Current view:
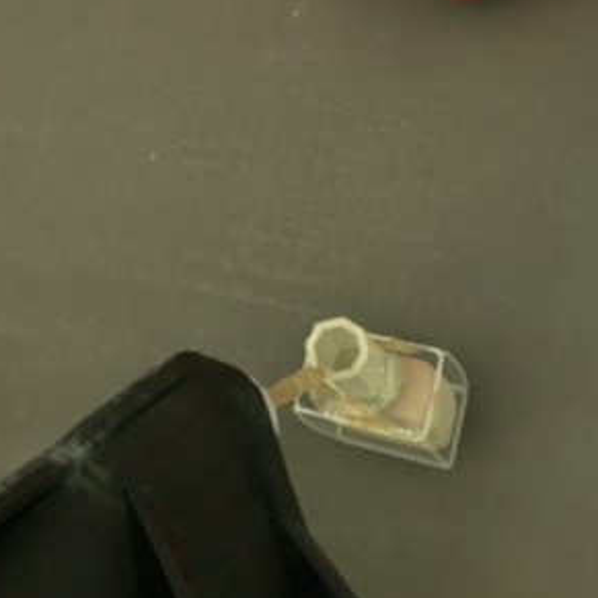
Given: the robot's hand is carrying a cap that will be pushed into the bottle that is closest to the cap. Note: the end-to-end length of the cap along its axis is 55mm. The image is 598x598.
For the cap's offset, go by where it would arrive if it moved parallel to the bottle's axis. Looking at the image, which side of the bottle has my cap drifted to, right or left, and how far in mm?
Left, 3 mm

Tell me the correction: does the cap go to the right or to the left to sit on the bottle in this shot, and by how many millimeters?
To the right, 3 millimeters

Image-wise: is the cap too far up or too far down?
Too far down

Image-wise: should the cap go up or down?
Up

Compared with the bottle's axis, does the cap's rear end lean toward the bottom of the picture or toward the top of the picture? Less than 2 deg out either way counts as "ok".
down

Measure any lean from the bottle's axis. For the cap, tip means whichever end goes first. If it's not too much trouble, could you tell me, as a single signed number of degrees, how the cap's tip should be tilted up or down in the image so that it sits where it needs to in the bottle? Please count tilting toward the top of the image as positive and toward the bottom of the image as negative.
-24°

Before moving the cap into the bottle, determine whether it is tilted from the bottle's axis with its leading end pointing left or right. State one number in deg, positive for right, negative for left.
17

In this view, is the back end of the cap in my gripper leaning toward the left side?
Yes
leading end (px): [320, 372]
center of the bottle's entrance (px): [337, 349]
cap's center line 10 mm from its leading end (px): [291, 387]
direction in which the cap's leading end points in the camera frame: [0.58, -0.09, 0.81]
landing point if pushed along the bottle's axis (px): [324, 375]
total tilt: 31 deg
